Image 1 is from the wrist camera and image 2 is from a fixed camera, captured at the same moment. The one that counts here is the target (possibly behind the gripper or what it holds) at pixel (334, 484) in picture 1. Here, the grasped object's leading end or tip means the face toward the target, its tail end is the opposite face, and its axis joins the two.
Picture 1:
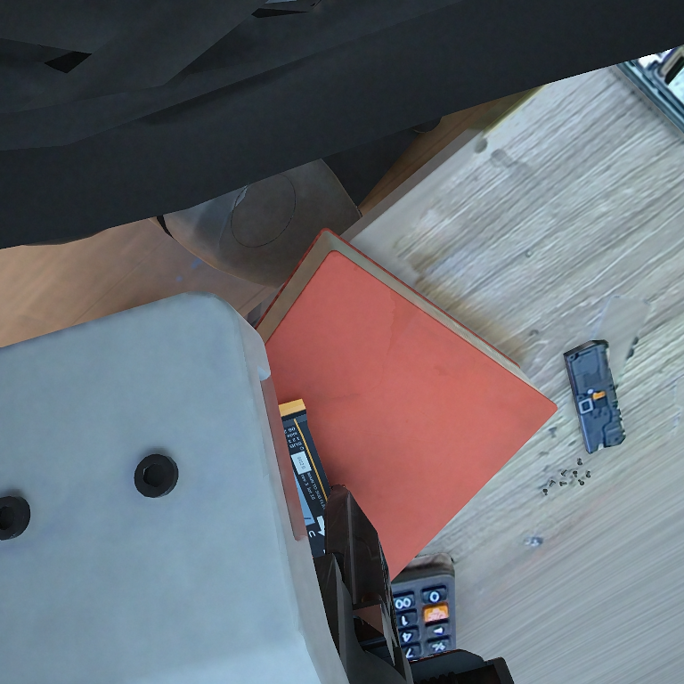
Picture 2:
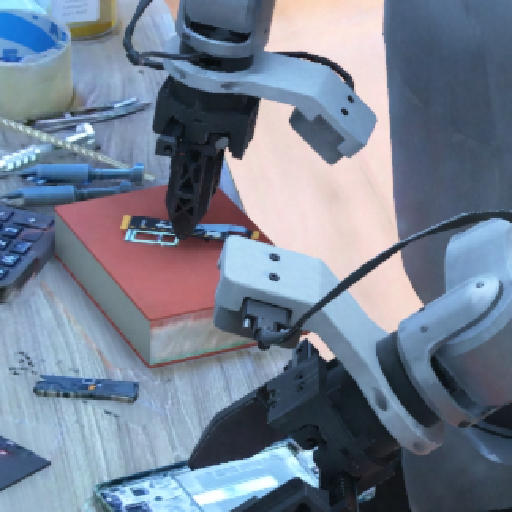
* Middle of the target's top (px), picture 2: [180, 244]
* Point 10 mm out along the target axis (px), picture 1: [336, 500]
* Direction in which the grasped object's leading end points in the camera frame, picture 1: [-0.10, -0.41, 0.90]
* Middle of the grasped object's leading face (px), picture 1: [310, 492]
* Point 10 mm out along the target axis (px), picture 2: [180, 231]
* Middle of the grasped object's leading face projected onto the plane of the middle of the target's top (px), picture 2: [188, 238]

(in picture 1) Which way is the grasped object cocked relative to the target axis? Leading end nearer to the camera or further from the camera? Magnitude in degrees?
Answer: 0°

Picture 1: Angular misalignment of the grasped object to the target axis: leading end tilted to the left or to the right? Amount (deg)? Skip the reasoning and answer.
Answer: Right, 1°
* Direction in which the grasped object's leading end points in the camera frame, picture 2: [-0.01, 0.86, 0.52]
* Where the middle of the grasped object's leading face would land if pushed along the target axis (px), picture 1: [309, 485]
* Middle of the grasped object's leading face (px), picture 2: [188, 232]
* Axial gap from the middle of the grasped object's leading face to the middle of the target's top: 4 mm

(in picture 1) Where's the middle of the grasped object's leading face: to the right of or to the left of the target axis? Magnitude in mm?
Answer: Left, 10 mm

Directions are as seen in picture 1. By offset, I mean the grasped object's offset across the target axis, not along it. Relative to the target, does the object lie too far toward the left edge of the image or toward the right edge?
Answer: It lies too far toward the left edge.
